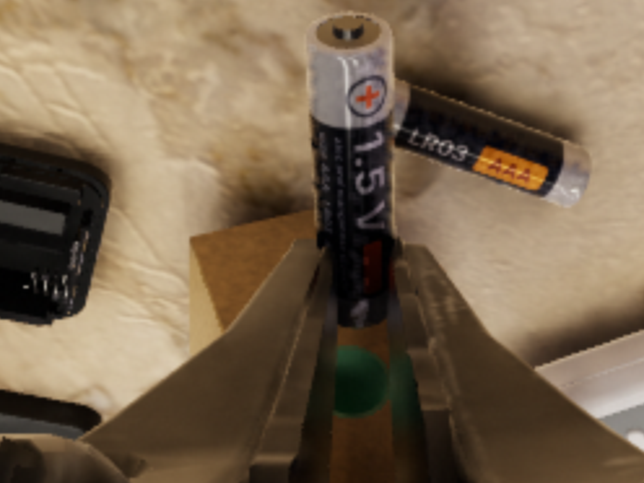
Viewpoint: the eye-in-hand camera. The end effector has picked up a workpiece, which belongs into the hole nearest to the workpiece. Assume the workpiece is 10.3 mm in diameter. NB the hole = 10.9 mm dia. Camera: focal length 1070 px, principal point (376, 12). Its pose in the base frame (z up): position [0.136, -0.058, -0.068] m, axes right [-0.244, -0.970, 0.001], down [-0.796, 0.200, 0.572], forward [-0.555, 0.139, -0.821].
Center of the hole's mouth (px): (350, 381)
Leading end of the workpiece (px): (358, 302)
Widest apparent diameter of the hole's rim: 75 px
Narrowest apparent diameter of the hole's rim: 64 px
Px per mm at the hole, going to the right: 6.9
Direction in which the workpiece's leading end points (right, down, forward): [0.02, 0.87, 0.50]
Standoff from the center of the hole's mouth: 16.6 mm
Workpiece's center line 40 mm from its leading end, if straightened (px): (387, 72)
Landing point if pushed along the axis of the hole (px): (348, 378)

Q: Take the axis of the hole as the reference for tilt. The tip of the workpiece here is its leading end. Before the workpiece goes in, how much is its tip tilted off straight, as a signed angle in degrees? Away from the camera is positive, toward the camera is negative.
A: -4°

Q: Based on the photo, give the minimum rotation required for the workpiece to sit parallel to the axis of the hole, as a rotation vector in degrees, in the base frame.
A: [-2, -5, -6]

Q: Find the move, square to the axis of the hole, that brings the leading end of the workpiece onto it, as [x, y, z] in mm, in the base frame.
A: [-0.1, -0.2, 0.5]

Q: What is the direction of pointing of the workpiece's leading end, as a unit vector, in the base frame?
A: [-0.97, 0.23, 0.09]

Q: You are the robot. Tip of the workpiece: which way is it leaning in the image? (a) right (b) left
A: a

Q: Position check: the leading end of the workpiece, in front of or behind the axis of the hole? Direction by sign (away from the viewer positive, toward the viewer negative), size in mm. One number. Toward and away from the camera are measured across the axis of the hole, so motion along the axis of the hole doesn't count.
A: 0.5

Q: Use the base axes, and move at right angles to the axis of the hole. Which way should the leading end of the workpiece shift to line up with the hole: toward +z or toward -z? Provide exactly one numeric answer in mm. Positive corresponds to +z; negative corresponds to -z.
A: 0.5
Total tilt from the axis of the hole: 8°
